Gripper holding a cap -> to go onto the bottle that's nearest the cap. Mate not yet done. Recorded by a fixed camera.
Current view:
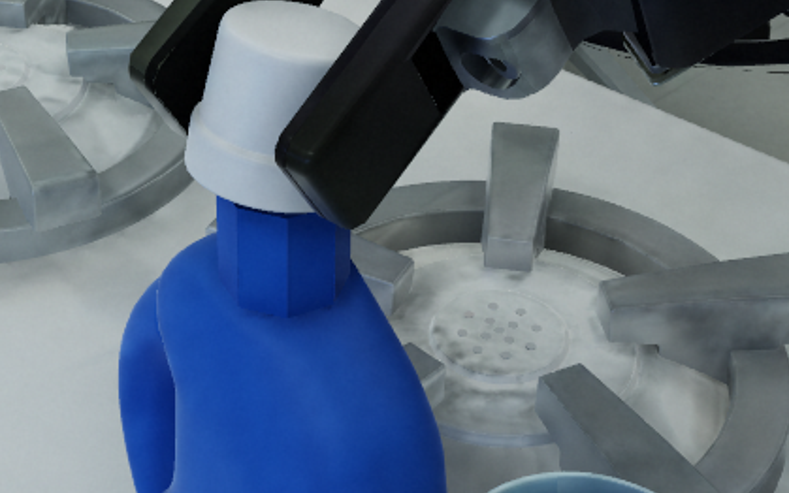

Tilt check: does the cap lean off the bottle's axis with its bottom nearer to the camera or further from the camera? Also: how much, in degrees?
nearer, 9 degrees
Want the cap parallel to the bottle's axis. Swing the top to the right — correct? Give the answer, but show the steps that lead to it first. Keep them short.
Bottom at (270, 172)
20 mm back along its center line: (293, 46)
If it were straight, that would be at (269, 55)
The difference has a component of 24.0 px to the right
At about 7.16 px/mm, that's 24.0 / 7.16 = 3.4 mm
Its top leans asin(3.4 / 20) = 10° that way, so its bottom points to the left
Answer: no
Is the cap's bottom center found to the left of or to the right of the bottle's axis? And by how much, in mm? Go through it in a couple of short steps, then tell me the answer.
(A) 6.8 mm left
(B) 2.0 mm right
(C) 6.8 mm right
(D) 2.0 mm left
Bottom at (270, 172), bottle at (284, 177)
Gap along the axis ≈ 4.1 mm
Pushed straight on, it lands at (270, 194)
Its miss has a component of 13.4 px to the left
Scale that way ≈ 6.78 px/mm
Offset = 13.4 / 6.78 = 2.0 mm
Answer: D
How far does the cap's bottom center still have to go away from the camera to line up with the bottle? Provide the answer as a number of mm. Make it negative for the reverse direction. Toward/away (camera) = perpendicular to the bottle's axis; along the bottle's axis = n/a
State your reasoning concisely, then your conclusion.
Bottom at (270, 172), bottle at (284, 177)
Gap along the axis ≈ 4.1 mm
Pushed straight on, it lands at (270, 194)
Its miss has a component of 17.1 px nearer to the camera
Scale that way ≈ 3.98 px/mm
Offset = 17.1 / 3.98 = 4.3 mm
Answer: +4.3
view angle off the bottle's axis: 54 degrees
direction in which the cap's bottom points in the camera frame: [-0.18, 0.89, 0.42]
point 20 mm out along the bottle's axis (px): (284, 63)
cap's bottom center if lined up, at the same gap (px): (284, 155)
